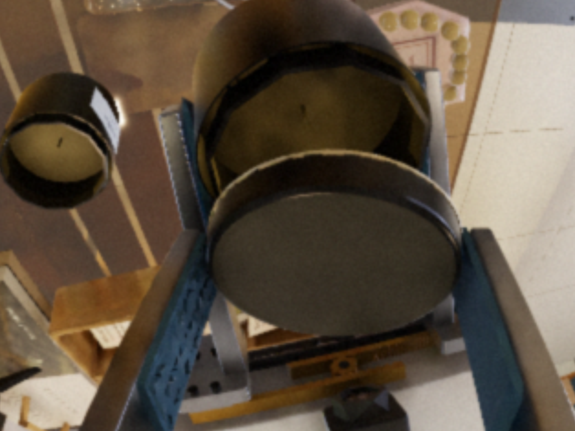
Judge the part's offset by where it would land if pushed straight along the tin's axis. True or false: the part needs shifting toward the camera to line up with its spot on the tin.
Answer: True
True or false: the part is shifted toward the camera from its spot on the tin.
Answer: False
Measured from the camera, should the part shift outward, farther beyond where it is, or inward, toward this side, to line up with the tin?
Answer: Inward
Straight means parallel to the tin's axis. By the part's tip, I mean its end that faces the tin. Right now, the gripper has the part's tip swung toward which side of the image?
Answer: Right
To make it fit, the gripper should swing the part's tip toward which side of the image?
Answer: Left
